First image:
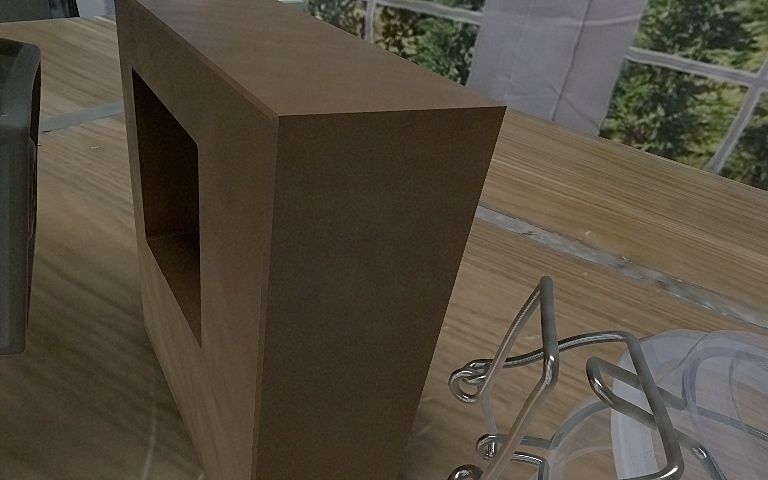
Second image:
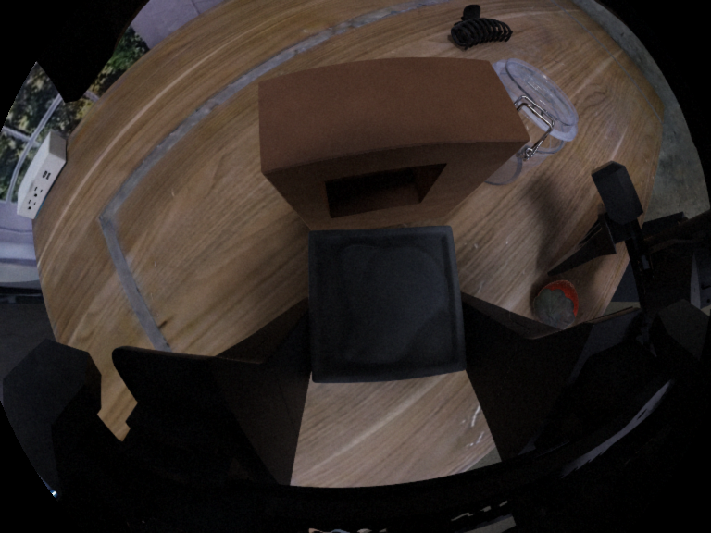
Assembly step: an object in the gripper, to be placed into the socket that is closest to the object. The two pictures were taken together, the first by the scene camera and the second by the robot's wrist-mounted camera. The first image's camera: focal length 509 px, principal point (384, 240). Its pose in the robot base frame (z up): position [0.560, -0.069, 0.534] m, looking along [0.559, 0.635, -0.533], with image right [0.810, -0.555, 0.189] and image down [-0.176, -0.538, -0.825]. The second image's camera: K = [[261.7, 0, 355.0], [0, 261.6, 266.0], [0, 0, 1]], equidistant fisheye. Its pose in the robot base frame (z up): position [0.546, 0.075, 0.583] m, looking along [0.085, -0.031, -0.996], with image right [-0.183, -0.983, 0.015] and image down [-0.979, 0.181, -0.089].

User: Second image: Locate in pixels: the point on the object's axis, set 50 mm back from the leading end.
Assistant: (384, 358)

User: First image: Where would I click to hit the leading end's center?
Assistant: (35, 190)

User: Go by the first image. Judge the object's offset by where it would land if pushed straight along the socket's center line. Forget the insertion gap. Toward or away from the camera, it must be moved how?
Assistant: Toward the camera

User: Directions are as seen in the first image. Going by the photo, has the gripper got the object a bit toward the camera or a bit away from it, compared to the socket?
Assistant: A bit away from the camera, 4.2 mm.

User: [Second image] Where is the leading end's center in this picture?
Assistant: (377, 248)

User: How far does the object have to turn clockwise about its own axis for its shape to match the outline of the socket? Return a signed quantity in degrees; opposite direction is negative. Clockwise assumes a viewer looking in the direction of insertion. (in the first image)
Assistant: -1

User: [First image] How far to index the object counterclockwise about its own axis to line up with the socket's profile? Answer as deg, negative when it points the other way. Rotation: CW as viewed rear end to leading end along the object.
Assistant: 1

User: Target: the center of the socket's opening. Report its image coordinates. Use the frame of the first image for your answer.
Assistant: (165, 204)

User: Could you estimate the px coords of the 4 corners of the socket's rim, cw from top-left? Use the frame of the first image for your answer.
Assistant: (131, 65), (197, 145), (201, 351), (145, 240)

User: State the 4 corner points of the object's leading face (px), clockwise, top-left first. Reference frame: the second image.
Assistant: (307, 229), (452, 223), (421, 261), (326, 265)

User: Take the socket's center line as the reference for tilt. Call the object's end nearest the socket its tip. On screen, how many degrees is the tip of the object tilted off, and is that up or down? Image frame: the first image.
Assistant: 12°, down

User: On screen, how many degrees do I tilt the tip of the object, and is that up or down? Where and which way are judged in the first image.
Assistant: 12°, up

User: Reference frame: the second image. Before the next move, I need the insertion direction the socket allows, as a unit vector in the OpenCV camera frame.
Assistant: [-0.18, -0.98, 0.08]

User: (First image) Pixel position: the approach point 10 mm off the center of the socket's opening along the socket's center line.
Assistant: (123, 209)

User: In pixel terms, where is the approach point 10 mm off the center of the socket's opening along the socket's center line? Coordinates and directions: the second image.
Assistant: (383, 212)

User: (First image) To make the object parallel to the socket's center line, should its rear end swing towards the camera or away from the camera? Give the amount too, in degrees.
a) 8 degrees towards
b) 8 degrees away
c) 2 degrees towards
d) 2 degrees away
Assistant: c

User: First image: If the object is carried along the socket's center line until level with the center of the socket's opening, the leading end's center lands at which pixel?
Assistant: (157, 178)

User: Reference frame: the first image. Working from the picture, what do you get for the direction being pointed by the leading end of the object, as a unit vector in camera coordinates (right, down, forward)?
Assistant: [0.84, 0.03, 0.54]

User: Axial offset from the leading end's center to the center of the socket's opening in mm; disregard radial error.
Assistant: 27.3 mm

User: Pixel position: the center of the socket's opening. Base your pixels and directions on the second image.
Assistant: (379, 194)

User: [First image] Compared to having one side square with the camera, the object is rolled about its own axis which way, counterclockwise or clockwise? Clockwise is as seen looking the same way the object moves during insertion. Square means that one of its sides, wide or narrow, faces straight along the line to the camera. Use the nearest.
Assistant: clockwise

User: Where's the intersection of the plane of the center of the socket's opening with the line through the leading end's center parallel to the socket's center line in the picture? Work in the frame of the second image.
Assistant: (366, 193)

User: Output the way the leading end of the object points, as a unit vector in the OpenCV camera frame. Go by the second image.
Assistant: [-0.05, -0.97, 0.25]
